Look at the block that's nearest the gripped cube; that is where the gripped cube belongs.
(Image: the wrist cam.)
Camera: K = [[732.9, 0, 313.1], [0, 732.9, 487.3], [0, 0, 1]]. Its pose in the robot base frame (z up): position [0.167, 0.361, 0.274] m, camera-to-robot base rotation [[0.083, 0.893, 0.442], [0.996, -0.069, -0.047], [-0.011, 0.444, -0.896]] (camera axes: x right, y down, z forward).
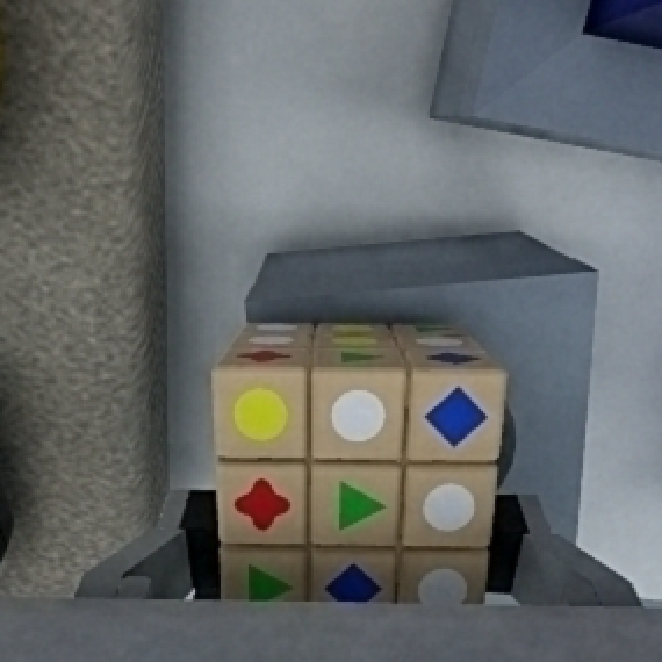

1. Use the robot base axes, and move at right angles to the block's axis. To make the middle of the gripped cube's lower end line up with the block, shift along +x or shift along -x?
+x
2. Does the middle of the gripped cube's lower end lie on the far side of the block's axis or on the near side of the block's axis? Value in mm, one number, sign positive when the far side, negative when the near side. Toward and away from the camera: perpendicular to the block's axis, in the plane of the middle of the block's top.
-12.8
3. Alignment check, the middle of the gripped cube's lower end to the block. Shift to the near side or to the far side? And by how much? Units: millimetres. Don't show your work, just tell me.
12.8 mm to the far side
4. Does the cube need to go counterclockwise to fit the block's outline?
Yes
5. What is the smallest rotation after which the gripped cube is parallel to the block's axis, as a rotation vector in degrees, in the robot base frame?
[0, 5, 0]
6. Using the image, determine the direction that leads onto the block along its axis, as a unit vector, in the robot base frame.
[0.00, 0.00, -1.00]
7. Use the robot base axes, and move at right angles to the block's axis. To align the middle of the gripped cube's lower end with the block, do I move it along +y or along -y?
+y
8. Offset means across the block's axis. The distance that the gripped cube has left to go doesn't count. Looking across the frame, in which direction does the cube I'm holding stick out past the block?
To the left.
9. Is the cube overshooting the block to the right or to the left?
left
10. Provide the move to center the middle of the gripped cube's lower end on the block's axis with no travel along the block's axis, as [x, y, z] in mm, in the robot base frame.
[9.9, 20.8, 0.0]
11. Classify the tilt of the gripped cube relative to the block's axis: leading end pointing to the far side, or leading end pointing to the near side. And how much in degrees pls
5.4° to the far side
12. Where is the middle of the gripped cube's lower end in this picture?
(349, 427)
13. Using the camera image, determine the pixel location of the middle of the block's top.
(423, 448)
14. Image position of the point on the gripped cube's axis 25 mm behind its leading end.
(351, 456)
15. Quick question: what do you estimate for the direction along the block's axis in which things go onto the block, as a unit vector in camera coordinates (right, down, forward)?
[0.01, -0.44, 0.90]
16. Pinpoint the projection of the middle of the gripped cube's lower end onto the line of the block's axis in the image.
(425, 454)
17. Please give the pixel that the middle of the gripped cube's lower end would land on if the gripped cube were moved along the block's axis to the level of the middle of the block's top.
(348, 421)
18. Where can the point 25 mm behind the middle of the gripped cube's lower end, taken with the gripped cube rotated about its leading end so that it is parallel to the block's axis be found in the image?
(352, 464)
